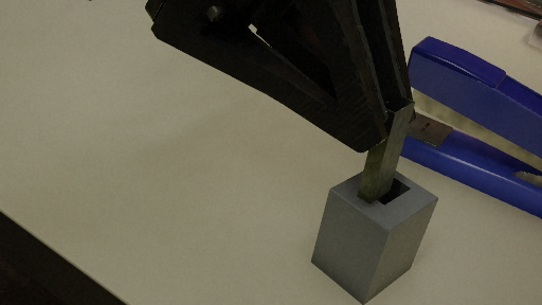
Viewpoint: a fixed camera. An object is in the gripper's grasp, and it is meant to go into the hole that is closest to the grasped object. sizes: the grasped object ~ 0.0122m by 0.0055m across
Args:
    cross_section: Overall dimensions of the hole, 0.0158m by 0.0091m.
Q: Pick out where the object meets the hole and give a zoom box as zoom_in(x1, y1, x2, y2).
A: zoom_in(290, 70, 480, 260)
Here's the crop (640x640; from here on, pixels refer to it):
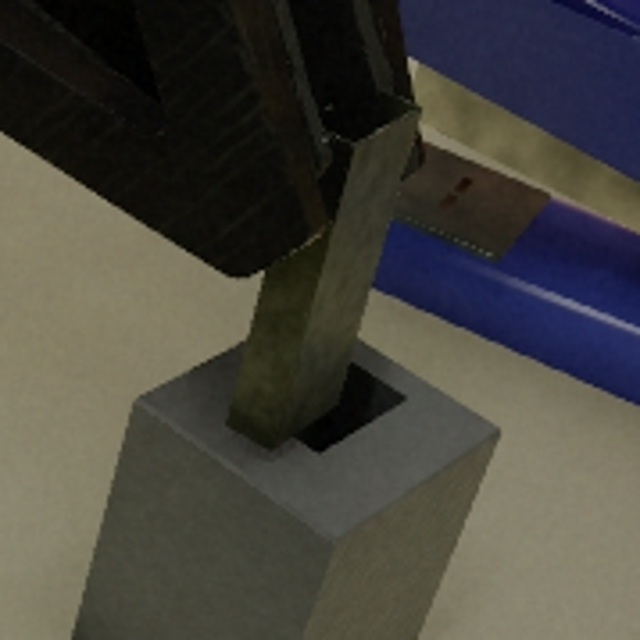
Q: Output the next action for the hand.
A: Tilt the object's tail end 2 degrees right, pivoting on its bottom. Twist it 4 degrees clockwise, as seen from its tail end. Shift the object 4.0 mm right and 6.3 mm away from the camera. Then push it straight in.
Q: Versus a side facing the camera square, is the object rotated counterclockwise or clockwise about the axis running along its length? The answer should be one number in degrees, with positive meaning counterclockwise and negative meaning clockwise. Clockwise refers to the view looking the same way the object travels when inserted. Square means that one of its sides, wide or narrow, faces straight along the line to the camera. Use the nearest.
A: -24
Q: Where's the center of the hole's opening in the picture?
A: [329, 402]
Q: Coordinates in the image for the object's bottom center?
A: [282, 414]
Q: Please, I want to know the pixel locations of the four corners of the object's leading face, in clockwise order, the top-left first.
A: [225, 425], [292, 379], [338, 404], [272, 452]
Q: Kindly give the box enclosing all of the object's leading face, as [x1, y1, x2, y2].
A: [225, 379, 338, 452]
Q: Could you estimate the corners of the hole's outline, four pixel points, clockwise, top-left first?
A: [247, 405], [339, 353], [409, 398], [319, 454]
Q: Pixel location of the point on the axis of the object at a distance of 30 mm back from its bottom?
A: [353, 153]
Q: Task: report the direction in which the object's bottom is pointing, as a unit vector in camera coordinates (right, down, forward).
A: [-0.12, 0.84, 0.54]
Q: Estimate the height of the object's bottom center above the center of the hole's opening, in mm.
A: 1.2 mm
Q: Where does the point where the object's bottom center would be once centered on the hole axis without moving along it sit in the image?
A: [332, 393]
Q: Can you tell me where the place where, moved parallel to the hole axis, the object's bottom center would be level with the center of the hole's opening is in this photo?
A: [280, 423]
